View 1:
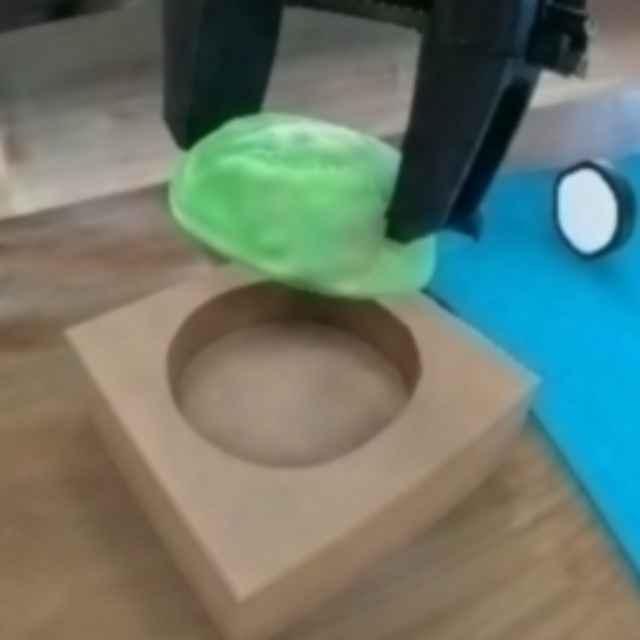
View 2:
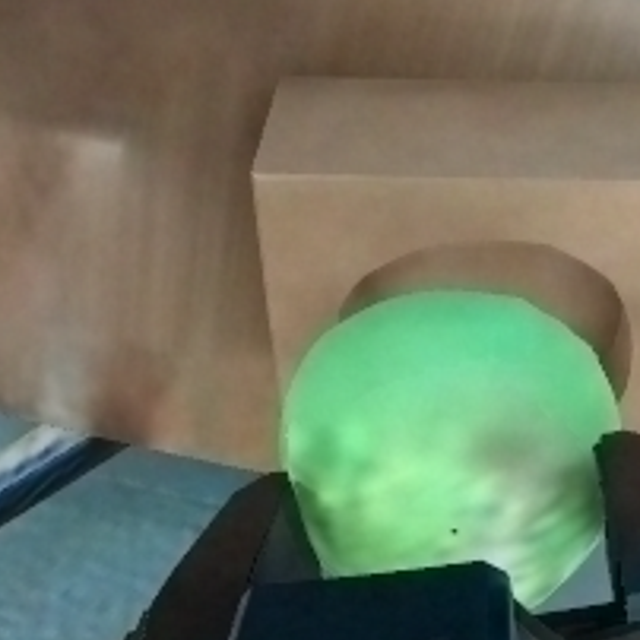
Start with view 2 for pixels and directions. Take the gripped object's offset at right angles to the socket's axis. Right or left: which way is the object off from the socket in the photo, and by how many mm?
Left, 6.1 mm

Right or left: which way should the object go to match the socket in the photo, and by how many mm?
Right, 6.1 mm

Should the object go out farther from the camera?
Yes

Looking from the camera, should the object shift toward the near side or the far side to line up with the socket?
Far side

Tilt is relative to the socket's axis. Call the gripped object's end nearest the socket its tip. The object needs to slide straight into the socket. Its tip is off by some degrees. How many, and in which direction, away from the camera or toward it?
23 degrees, away from the camera.

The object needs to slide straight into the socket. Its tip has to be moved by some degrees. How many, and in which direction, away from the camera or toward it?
23 degrees, toward the camera.
